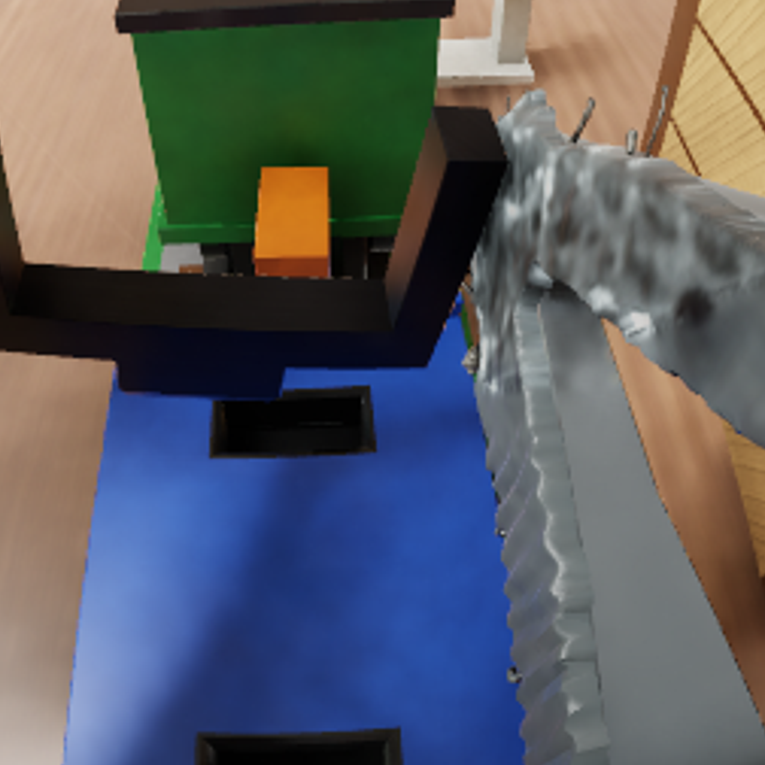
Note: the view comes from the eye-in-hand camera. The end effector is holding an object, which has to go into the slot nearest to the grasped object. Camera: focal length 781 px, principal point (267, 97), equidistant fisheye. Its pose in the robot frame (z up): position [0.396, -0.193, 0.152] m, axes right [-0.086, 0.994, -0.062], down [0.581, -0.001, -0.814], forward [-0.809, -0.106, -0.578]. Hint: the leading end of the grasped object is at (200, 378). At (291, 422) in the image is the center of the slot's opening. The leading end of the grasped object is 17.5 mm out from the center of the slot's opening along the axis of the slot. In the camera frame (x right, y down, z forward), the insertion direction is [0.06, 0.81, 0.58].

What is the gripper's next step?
Tilt the object's top 8° left and 4° away from the camera, pivoting on its lower end. Shift the object 11 mm right and 2 mm away from the camera. Then push it straight in.

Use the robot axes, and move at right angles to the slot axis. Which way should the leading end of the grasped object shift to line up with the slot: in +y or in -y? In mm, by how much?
+y, 11 mm

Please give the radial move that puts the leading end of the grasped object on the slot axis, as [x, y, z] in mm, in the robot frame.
[-4.3, 10.7, 0.0]

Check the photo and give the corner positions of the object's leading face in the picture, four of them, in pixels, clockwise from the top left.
(127, 350), (275, 357), (276, 405), (122, 398)

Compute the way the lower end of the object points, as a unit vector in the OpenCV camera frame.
[-0.08, 0.79, 0.61]

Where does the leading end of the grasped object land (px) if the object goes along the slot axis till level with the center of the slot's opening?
(215, 443)

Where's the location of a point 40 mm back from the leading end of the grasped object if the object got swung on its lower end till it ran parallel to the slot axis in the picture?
(148, 133)

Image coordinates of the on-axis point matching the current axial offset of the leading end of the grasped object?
(286, 354)
